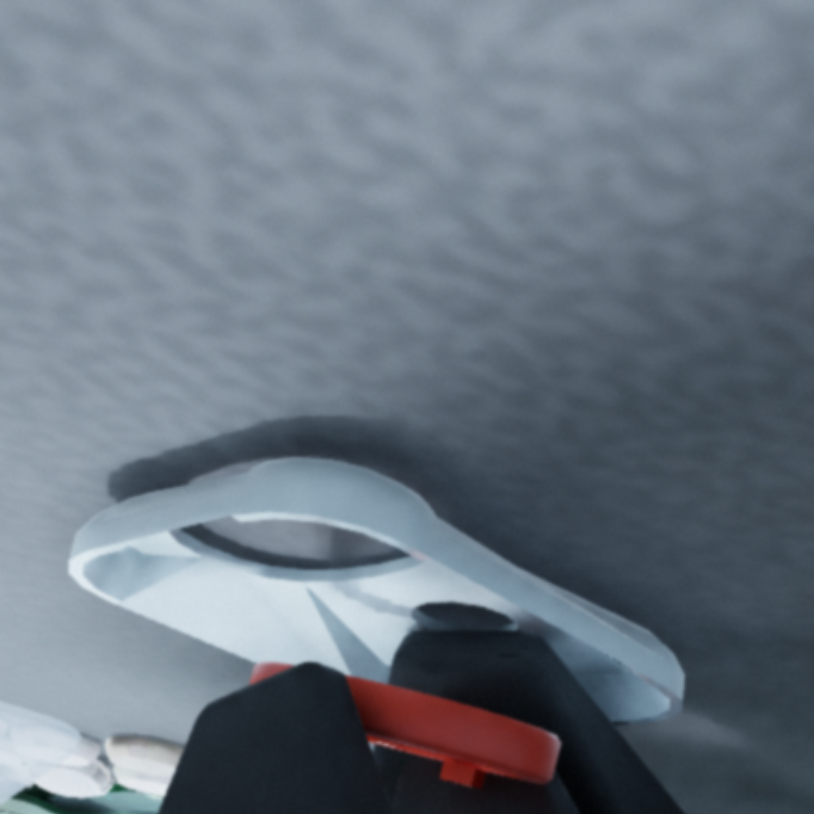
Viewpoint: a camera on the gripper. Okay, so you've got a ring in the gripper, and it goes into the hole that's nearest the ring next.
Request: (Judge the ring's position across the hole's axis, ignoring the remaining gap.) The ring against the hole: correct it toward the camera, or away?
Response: away

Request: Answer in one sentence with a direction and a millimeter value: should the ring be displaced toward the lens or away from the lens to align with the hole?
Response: It should be displaced 5.1 mm away from the lens.

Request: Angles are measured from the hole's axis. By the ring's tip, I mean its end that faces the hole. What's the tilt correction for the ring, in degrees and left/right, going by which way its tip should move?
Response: 5.7° left

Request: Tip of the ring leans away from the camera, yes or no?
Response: No

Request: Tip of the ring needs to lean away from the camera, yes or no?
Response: Yes

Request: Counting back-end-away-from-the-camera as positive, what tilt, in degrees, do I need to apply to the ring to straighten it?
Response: -12.0 degrees

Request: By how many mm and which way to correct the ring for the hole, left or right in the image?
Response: 2.0 mm left

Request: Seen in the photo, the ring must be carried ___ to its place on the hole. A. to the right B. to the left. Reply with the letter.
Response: B
